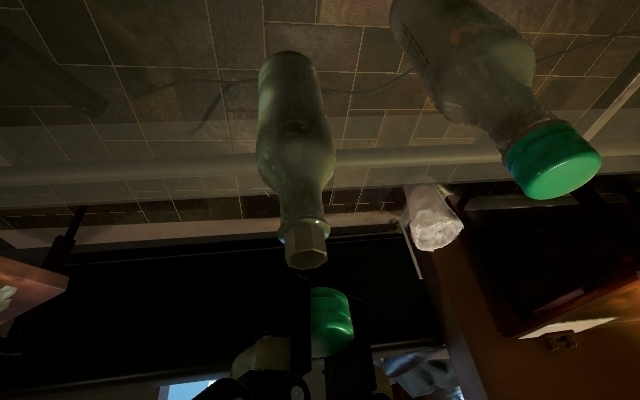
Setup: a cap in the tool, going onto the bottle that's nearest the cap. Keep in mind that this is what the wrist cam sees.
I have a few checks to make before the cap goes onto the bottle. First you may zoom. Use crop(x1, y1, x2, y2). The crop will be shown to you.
crop(230, 200, 390, 360)
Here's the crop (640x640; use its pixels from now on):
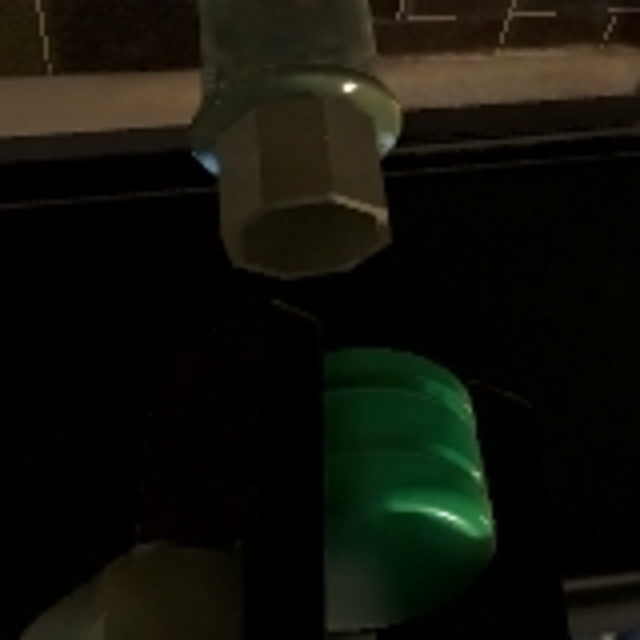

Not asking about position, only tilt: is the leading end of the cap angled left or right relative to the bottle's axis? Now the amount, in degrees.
right, 1 degree

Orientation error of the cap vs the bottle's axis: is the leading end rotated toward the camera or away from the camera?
away

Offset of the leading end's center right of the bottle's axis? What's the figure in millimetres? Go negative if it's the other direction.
2.7

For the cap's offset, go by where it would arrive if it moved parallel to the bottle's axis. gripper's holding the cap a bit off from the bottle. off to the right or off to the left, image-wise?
to the right

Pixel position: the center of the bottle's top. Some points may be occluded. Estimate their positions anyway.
(308, 238)

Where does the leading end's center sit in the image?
(352, 420)

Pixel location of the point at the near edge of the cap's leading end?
(345, 347)

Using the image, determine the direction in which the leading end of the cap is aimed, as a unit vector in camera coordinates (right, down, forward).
[-0.10, -0.61, 0.79]

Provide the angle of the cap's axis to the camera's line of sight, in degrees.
57 degrees

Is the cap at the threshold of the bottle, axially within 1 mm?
no

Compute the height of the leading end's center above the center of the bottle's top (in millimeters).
21.4 mm

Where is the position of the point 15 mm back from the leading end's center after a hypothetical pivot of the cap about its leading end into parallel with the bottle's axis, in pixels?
(369, 568)

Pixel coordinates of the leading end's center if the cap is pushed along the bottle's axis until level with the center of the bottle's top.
(331, 242)
